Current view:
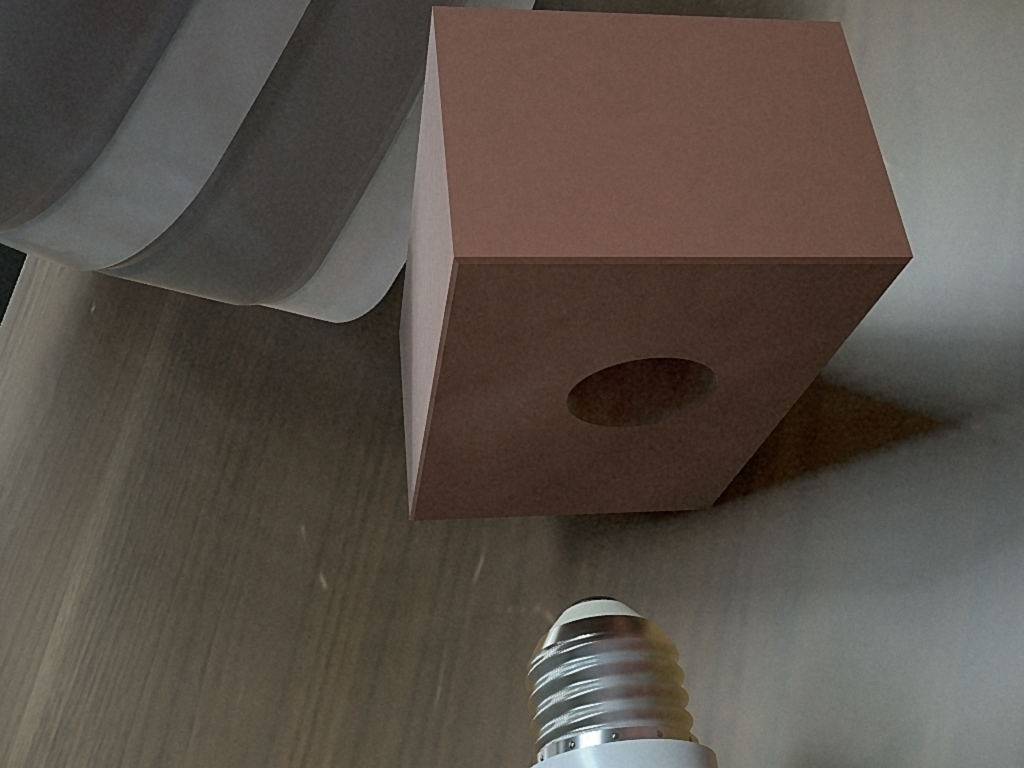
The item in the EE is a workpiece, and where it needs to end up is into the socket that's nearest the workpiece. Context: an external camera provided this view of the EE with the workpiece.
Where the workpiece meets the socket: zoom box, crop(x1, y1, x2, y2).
crop(270, 208, 830, 768)
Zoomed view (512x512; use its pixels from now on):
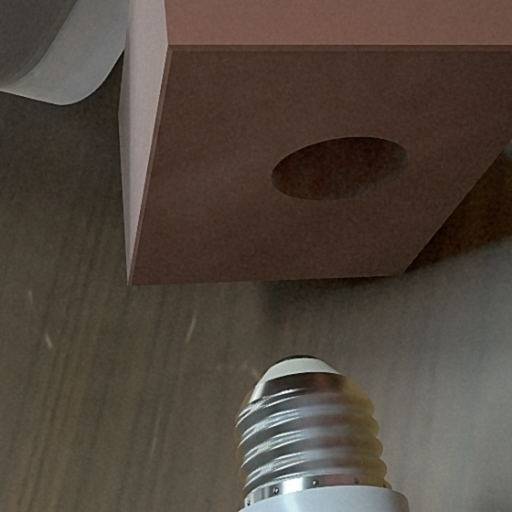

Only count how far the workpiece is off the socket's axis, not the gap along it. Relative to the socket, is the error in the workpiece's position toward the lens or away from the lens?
Away from the lens

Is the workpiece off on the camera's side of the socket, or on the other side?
the other side
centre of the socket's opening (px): [340, 170]
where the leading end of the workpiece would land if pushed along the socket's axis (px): [273, 195]
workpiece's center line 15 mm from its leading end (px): [307, 441]

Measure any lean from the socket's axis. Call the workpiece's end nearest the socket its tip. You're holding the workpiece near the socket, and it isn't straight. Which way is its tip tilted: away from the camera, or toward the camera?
away
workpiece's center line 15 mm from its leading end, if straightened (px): [306, 444]
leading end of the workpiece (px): [295, 361]
